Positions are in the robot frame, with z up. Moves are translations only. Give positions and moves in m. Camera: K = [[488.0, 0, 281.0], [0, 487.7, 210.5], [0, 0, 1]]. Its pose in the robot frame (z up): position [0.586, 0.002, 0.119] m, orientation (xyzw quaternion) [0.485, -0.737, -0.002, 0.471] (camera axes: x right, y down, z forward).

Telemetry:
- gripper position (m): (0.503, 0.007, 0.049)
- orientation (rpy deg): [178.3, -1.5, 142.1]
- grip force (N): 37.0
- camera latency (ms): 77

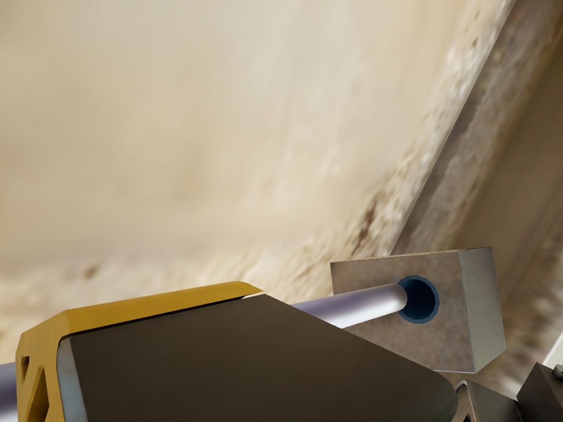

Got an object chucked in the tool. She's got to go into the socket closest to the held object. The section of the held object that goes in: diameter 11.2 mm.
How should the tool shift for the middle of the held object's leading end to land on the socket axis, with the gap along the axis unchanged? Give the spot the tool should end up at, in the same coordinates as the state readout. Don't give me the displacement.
(0.505, 0.005, 0.056)
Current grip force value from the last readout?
37.0 N
